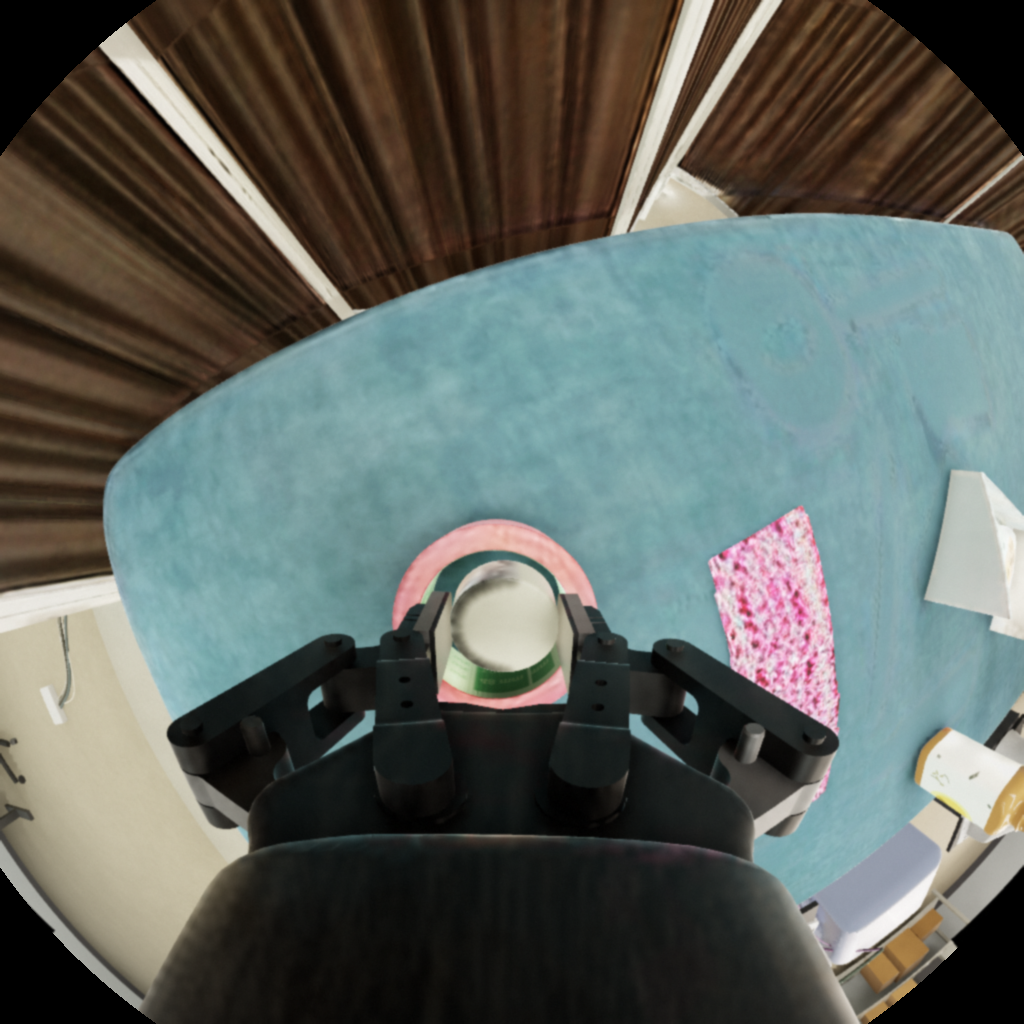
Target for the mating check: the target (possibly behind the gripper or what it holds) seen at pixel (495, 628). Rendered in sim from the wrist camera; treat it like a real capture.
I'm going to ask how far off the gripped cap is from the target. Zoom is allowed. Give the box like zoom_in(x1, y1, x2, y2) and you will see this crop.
zoom_in(340, 370, 730, 760)
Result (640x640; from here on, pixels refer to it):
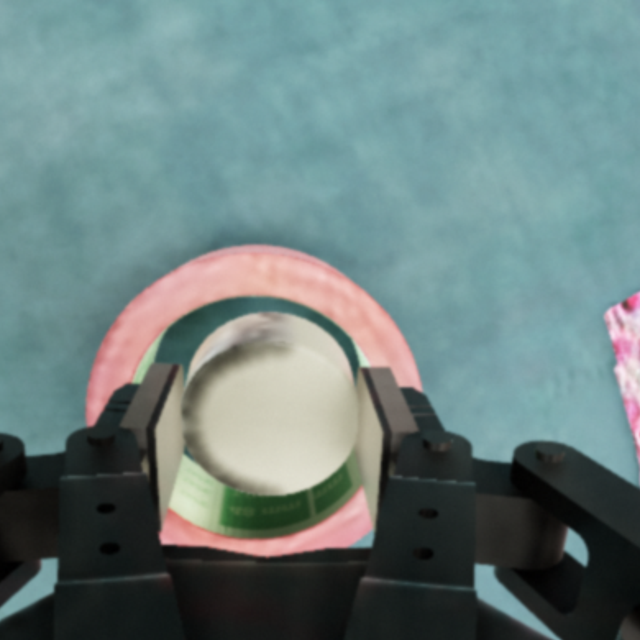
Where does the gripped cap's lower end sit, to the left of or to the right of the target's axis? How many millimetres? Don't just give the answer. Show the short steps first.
Leading end at (270, 387), target at (254, 424)
Gap along the axis ≈ 27.9 mm
Pushed straight in, it lands at (269, 363)
Its miss has a component of 15.6 px to the right
Scale that way ≈ 3.49 px/mm
Offset = 15.6 / 3.49 = 4.5 mm
So: Right, 4.5 mm
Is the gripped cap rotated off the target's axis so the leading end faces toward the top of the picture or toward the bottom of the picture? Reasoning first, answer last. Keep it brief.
Leading end at (270, 387)
10 mm back along its center line: (269, 406)
If it were straight, that would be at (270, 397)
The difference has a component of 9.3 px toward the bottom of the picture
At about 4.12 px/mm, that's 9.3 / 4.12 = 2.3 mm
Its rear end leans asin(2.3 / 10) = 13° that way, so its leading end points toward the top of the picture
So: Up
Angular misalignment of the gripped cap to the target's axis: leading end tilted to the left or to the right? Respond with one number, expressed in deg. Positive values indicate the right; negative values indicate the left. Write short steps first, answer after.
Leading end at (270, 387)
10 mm back along its center line: (269, 406)
If it were straight, that would be at (270, 397)
The difference has a component of 0.5 px to the left
At about 4.31 px/mm, that's 0.5 / 4.31 = 0.1 mm
Its rear end leans asin(0.1 / 10) = 1° that way, so its leading end points to the right
So: +1
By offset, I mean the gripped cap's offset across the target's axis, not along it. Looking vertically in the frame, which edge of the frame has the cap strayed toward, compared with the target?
The top edge
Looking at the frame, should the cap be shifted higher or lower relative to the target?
Lower
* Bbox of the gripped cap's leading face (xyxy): [187, 310, 352, 456]
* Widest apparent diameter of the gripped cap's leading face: 165 px
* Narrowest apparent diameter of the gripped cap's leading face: 145 px
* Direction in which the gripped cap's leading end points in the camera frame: [-0.01, -0.25, 0.97]
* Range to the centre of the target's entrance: 20.6 cm
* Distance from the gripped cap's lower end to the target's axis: 18.6 mm
